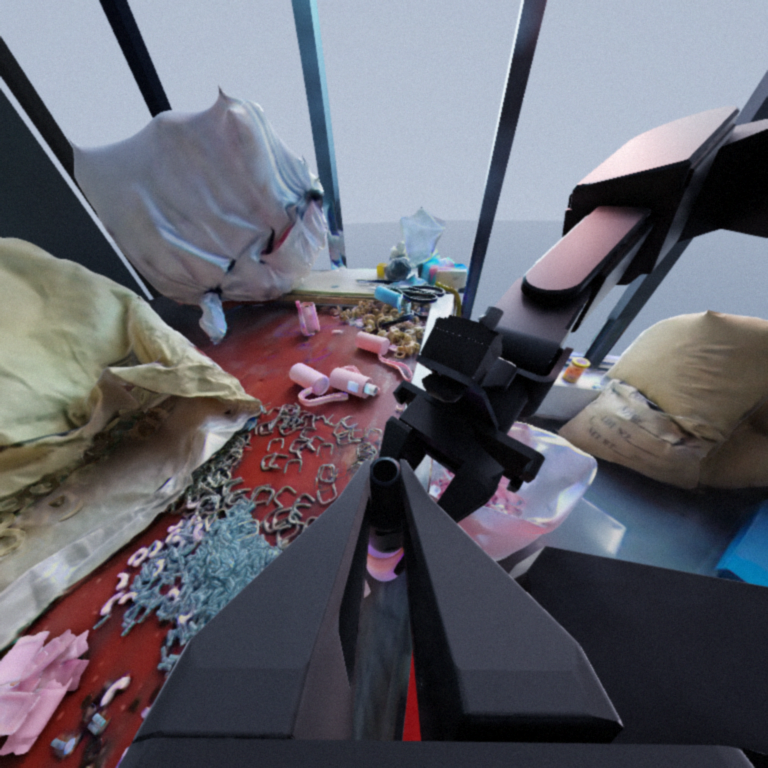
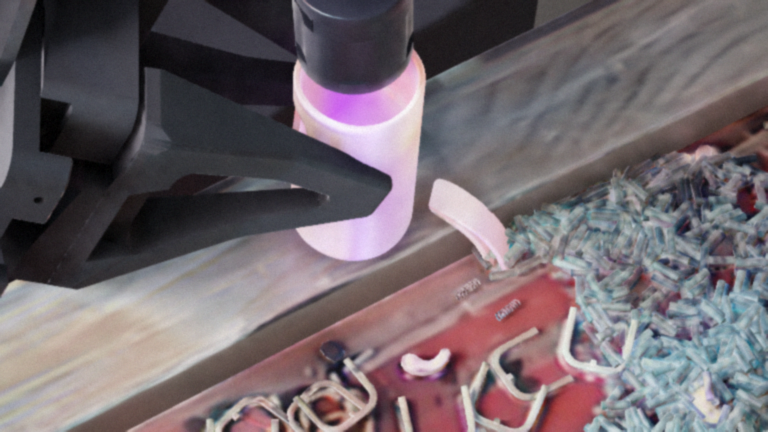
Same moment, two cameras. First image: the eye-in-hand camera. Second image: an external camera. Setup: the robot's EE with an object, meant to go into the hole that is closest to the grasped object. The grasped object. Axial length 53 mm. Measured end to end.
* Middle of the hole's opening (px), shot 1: (382, 528)
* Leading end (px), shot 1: (386, 524)
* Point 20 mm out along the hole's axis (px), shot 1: (381, 515)
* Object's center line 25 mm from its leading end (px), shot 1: (385, 502)
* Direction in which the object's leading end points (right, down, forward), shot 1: [0.02, 0.81, 0.59]
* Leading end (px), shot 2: (354, 47)
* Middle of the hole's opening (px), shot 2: (359, 76)
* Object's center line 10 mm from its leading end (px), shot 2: (353, 23)
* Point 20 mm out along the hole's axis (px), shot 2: (362, 24)
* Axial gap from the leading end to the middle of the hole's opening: 8.4 mm
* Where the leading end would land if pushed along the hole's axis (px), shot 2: (353, 68)
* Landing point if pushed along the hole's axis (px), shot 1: (386, 529)
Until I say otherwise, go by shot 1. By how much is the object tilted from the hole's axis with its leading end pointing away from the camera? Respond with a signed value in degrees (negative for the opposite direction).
-4.2
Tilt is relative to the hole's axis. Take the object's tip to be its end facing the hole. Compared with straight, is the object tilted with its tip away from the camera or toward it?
It's tilted with its tip toward the camera.
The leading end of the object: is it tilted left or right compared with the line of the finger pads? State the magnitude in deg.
0.3° right
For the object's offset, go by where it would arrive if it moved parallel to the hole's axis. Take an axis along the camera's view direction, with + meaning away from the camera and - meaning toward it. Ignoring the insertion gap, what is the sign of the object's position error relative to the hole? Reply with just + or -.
-
